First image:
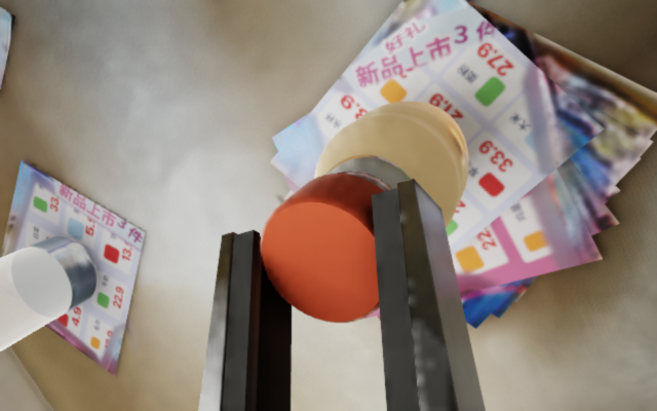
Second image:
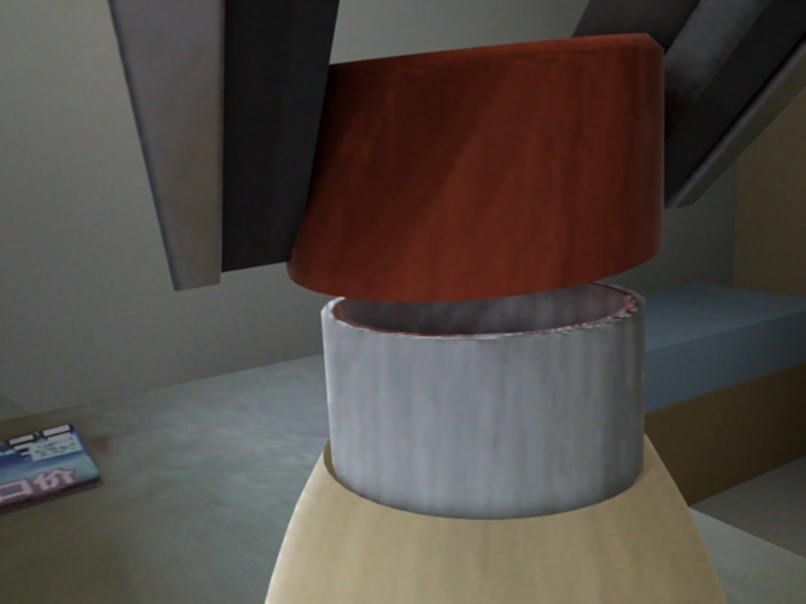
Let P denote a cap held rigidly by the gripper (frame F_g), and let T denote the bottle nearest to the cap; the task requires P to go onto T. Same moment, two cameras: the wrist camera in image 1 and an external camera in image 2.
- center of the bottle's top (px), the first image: (354, 222)
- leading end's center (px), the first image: (345, 234)
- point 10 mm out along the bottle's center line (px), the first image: (345, 232)
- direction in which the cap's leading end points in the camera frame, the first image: [0.36, -0.37, 0.86]
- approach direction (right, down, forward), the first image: [0.32, -0.28, 0.91]
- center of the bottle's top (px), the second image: (480, 300)
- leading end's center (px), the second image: (469, 247)
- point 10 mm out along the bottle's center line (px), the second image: (478, 212)
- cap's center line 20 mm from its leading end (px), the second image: (455, 55)
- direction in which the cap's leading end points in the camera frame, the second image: [0.10, 0.95, 0.29]
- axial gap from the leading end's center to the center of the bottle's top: 6.4 mm
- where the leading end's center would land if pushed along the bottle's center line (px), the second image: (471, 304)
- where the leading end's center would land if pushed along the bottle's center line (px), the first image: (351, 227)
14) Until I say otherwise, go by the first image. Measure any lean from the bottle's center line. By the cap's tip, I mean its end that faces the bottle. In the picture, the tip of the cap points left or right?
right
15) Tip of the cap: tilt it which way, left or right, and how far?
3° to the left
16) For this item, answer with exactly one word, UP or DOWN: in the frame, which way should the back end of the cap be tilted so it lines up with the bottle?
UP
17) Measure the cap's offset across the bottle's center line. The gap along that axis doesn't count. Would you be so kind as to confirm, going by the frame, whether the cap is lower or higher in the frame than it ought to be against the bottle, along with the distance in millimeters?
Lower, 1.8 mm
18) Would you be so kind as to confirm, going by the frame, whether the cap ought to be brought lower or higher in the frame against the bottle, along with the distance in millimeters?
Higher, 1.8 mm
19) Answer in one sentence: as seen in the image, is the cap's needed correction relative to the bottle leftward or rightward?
Its needed correction is rightward.
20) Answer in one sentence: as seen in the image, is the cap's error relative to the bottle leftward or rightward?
Its error is leftward.
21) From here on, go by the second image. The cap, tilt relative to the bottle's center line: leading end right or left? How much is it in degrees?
right, 2°
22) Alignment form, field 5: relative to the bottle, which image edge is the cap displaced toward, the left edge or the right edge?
Left edge
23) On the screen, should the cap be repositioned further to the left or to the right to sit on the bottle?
It should be repositioned further to the right.
